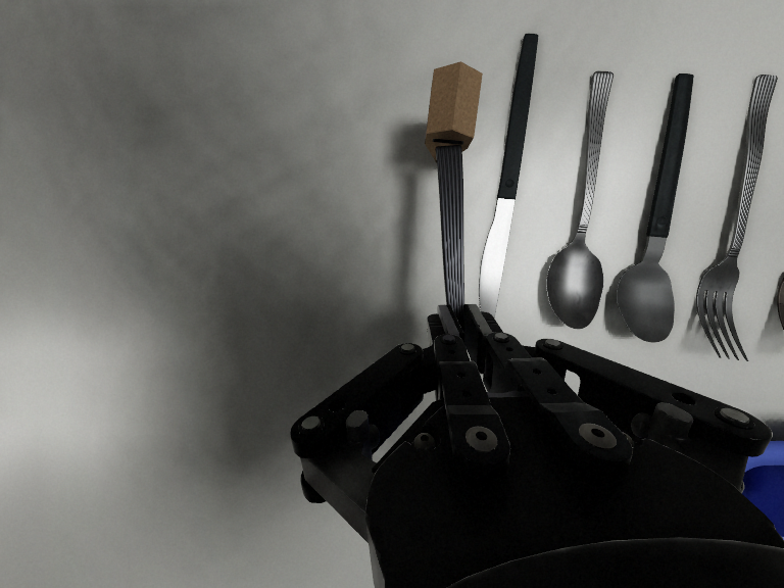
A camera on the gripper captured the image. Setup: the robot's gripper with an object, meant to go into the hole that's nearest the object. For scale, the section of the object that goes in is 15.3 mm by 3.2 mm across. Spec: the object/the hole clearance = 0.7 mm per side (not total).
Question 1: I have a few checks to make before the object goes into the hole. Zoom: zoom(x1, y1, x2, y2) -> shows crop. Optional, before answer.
zoom(370, 100, 510, 240)
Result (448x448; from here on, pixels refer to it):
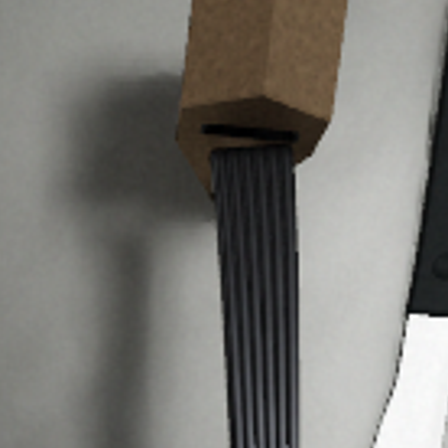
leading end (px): (250, 146)
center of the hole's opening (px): (249, 133)
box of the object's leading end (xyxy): [209, 139, 291, 152]
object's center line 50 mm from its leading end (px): (261, 412)
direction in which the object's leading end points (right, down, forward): [-0.03, -1.00, 0.06]
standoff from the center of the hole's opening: 2.4 mm
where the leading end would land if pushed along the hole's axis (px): (252, 132)
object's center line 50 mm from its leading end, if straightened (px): (216, 420)
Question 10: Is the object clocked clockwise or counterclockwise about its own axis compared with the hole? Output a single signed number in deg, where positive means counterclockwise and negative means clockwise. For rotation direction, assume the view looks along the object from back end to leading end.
+1
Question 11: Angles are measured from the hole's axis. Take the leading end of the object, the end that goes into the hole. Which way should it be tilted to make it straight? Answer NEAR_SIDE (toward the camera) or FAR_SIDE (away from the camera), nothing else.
NEAR_SIDE
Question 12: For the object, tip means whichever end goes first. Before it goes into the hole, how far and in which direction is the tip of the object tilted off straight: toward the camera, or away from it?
9° away from the camera
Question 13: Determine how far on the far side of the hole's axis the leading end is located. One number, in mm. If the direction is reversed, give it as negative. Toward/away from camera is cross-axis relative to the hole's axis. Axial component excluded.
-0.4
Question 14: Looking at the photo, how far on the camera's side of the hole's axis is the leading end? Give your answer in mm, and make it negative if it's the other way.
+0.4
